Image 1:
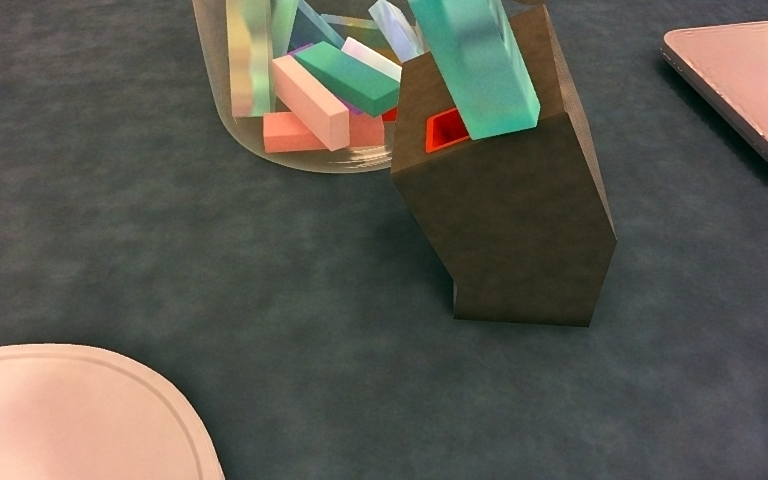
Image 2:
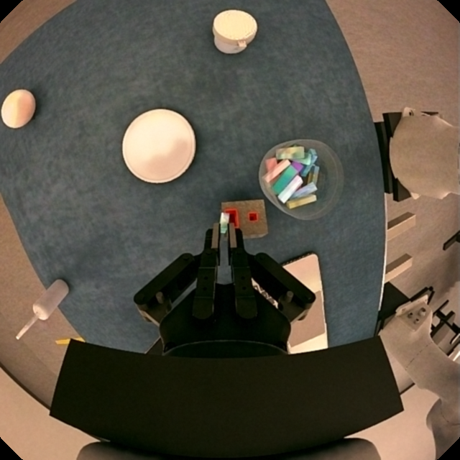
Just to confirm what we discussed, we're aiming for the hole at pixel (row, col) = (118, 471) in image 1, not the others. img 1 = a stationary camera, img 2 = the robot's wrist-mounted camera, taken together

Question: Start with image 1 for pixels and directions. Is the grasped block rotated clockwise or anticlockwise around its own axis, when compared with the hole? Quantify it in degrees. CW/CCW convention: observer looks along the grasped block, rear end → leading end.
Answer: clockwise, 12.2°
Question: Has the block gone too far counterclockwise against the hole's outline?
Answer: No
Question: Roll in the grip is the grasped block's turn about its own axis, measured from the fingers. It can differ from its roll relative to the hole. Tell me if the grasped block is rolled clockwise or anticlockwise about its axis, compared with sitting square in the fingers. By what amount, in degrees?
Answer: clockwise, 7.0°
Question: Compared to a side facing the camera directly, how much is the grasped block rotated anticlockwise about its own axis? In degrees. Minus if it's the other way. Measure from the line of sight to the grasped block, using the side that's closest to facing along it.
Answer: -21.7
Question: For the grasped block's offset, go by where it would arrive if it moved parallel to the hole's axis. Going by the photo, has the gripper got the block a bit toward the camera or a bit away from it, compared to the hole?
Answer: A bit toward the camera, 13 mm.
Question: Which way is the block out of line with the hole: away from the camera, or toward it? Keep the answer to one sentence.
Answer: It is out of line toward the camera.
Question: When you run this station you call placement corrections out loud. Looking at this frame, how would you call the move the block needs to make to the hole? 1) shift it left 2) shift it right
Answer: 1
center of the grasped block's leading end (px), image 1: (506, 124)
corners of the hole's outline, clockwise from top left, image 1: (433, 118), (510, 89), (513, 119), (432, 148)
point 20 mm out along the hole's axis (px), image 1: (436, 47)
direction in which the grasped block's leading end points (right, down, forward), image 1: [0.43, 0.69, 0.58]
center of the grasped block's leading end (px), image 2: (222, 226)
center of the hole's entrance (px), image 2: (231, 218)
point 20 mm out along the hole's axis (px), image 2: (232, 215)
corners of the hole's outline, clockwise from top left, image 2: (225, 211), (235, 210), (237, 226), (227, 227)
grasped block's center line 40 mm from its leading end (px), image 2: (224, 220)
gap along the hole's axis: 0.003 m
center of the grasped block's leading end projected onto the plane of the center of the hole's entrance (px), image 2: (222, 227)
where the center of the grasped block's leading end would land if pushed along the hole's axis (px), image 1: (511, 134)
